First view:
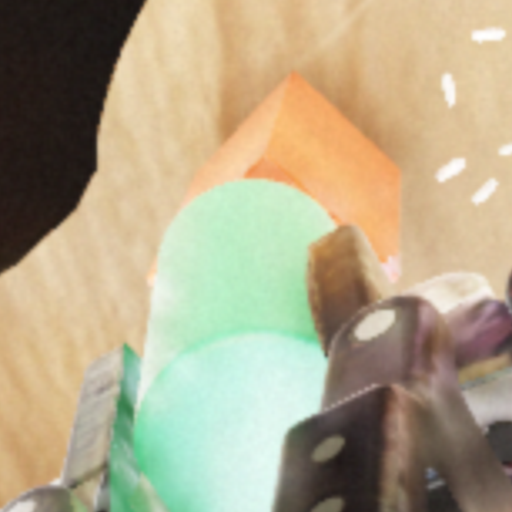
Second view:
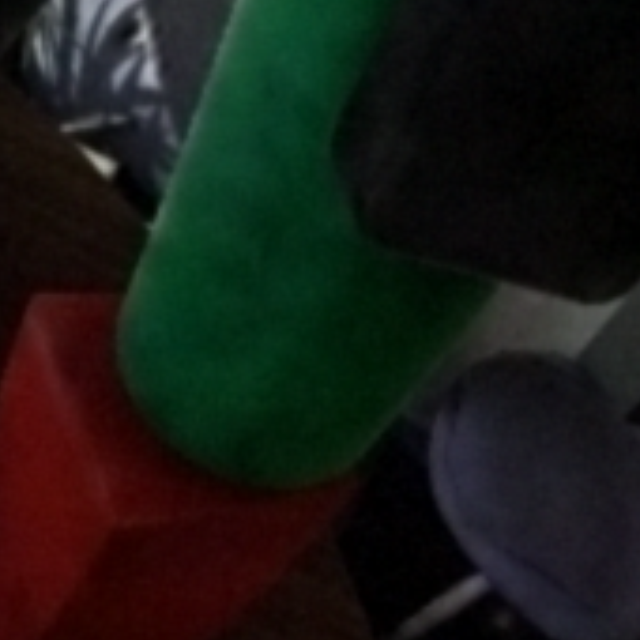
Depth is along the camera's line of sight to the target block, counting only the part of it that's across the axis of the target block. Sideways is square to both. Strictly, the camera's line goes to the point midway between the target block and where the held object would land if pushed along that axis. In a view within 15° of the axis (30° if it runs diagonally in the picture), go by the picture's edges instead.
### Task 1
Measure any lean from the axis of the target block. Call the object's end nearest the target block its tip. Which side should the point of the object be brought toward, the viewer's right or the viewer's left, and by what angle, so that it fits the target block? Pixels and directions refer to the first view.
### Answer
The viewer's right, 7°
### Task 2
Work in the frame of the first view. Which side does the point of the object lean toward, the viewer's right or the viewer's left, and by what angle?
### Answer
The viewer's left, 7°
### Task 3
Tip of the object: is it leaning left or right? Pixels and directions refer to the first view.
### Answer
Left.
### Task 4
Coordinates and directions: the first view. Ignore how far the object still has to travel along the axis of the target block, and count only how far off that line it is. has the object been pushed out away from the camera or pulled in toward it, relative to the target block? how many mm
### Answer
pulled in toward the camera, 2.6 mm
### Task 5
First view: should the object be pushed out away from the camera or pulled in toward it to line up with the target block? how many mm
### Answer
pushed out away from the camera, 2.6 mm
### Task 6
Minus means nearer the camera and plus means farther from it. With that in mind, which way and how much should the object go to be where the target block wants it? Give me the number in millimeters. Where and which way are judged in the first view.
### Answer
+2.6 mm
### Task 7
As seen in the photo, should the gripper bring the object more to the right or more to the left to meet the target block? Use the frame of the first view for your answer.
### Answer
It should bring it more to the right.
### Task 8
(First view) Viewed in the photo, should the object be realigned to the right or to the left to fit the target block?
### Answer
Right
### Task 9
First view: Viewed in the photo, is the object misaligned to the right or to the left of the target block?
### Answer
Left
